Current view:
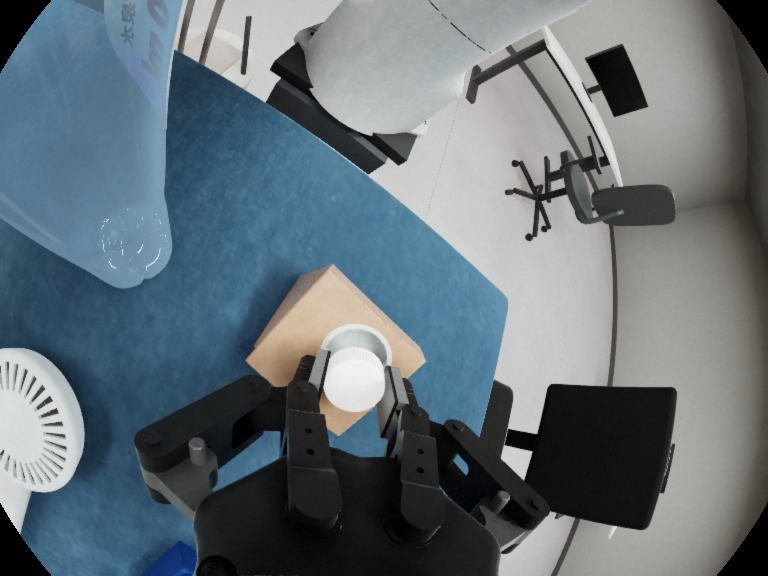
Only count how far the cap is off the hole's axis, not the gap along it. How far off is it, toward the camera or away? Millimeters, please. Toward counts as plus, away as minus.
-1.7 mm

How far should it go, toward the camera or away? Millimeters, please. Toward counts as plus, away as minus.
+1.7 mm

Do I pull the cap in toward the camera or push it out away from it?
Pull it in toward the camera, 1.7 mm.
